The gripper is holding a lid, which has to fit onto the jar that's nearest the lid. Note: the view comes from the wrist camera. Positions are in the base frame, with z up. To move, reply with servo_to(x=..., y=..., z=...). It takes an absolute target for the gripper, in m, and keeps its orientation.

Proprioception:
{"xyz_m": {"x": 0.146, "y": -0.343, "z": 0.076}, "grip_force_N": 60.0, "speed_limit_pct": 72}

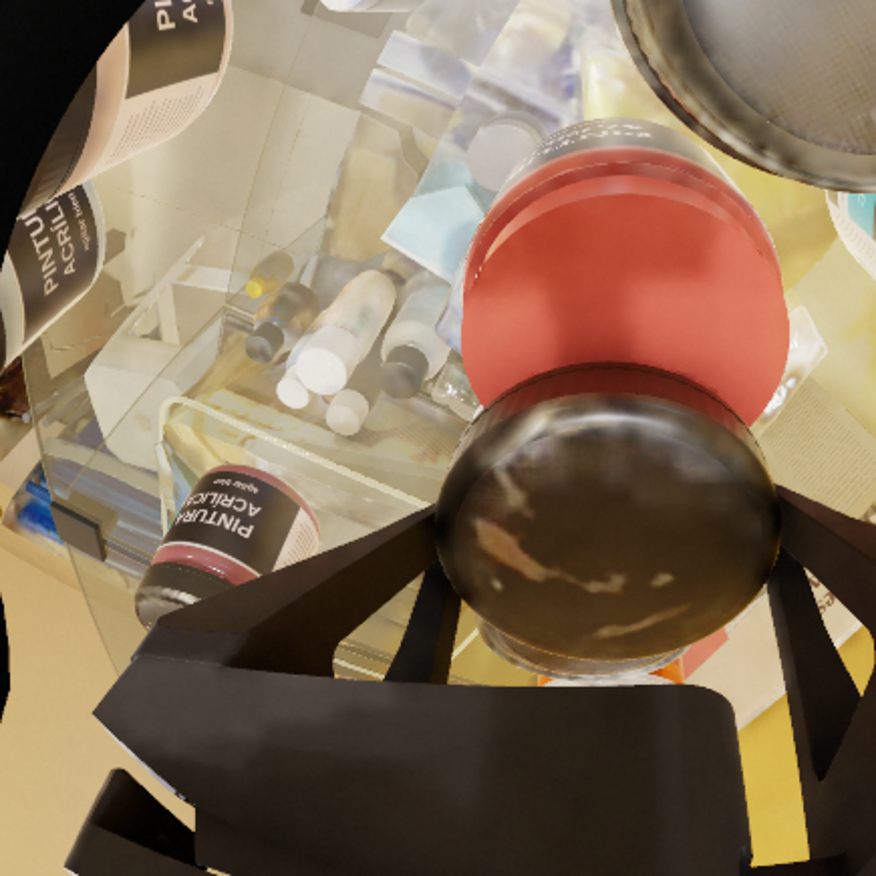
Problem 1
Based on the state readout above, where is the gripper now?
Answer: {"x": 0.146, "y": -0.343, "z": 0.076}
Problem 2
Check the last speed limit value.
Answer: 72%
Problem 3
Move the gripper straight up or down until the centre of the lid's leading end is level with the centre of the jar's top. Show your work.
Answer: Now at {"x": 0.146, "y": -0.343, "z": 0.076}
Move by {"x": 0.000, "y": 0.000, "z": -0.008}
x: 0.146 + 0.000 = 0.146
y: -0.343 + 0.000 = -0.343
z: 0.076 - 0.008 = 0.068
Final answer: servo_to(x=0.146, y=-0.343, z=0.068)
